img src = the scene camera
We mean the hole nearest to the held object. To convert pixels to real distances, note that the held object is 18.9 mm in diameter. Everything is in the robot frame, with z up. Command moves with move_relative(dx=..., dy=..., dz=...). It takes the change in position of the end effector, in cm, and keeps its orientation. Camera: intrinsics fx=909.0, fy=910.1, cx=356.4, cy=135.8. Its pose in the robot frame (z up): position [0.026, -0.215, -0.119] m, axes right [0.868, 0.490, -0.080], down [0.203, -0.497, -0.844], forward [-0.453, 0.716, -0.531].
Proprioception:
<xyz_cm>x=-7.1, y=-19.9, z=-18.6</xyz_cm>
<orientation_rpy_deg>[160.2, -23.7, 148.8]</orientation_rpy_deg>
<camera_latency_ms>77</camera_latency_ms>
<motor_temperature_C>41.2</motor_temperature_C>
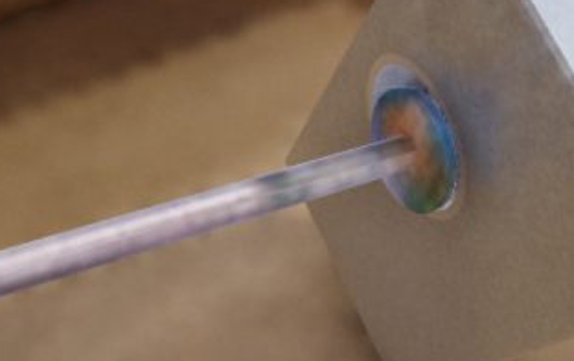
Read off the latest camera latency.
77 ms
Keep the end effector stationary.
move_relative(dx=0.0, dy=0.0, dz=0.0)
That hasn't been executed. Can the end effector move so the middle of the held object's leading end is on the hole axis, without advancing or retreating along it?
move_relative(dx=-0.8, dy=0.4, dz=-0.5)
